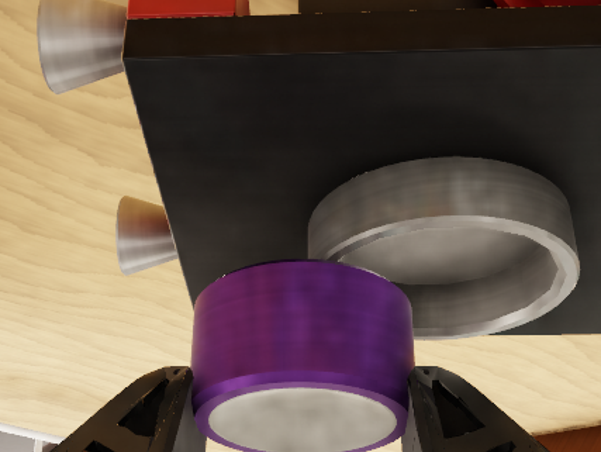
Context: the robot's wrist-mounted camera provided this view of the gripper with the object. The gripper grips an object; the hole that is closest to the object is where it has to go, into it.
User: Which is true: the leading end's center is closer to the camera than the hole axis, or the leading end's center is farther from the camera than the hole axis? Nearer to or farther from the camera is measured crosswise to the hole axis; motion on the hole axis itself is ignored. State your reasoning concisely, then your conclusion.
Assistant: Leading end at (302, 308), hole at (442, 286)
Gap along the axis ≈ 2.9 mm
Pushed straight in, it lands at (302, 277)
Its miss has a component of 13.9 px closer to the camera
Scale that way ≈ 5.36 px/mm
Offset = 13.9 / 5.36 = 2.6 mm
So: closer
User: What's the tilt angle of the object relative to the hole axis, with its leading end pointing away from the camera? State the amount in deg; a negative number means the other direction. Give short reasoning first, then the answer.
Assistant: If it were straight, the object would be seen about 64° from end-on
It's seen about 63° from end-on
Its tail end leans 64 - 63 = 1° closer to the camera, so its leading end points farther from the camera
So: 1
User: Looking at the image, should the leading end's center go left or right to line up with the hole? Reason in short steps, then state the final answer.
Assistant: Leading end at (302, 308), hole at (442, 286)
Gap along the axis ≈ 2.9 mm
Pushed straight in, it lands at (302, 277)
Its miss has a component of 139.0 px left
Scale that way ≈ 11.76 px/mm
Offset = 139.0 / 11.76 = 11.8 mm
So: right
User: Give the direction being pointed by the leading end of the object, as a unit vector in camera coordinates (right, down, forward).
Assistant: [0.02, -0.84, 0.54]
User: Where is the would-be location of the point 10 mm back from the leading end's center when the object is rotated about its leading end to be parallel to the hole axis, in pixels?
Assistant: (302, 424)
